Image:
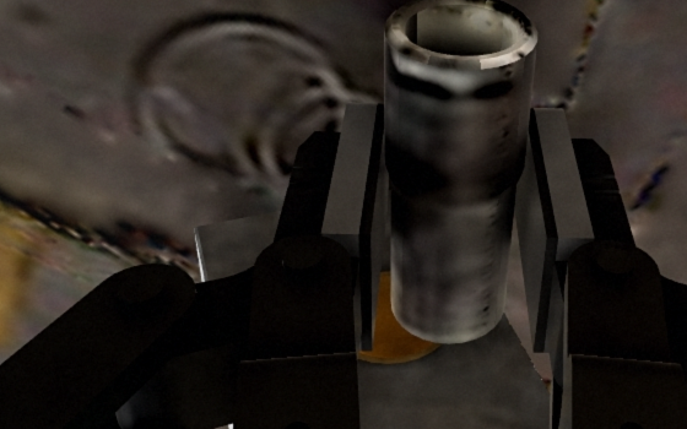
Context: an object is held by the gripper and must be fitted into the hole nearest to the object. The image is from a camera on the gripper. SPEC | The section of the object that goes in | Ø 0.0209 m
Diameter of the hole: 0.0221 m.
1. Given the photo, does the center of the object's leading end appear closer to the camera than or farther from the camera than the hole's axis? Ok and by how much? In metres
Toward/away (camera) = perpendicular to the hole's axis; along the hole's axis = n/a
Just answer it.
Closer, 0.0054 m
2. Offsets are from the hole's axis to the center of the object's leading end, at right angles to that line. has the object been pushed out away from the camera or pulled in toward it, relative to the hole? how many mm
pulled in toward the camera, 5.4 mm
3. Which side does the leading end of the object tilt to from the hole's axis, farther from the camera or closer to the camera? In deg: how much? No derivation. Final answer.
Farther, 1 degree
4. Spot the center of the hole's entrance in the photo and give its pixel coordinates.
(390, 314)
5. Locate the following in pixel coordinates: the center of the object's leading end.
(448, 305)
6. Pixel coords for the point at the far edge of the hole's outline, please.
(392, 275)
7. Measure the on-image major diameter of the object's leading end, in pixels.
114 px
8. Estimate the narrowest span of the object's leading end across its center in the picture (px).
82 px
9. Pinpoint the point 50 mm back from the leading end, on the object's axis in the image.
(459, 73)
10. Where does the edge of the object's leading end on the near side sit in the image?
(448, 348)
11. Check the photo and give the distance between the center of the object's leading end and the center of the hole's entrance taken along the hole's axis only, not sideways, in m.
0.0077 m
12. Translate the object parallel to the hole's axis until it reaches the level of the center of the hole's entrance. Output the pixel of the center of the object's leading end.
(446, 335)
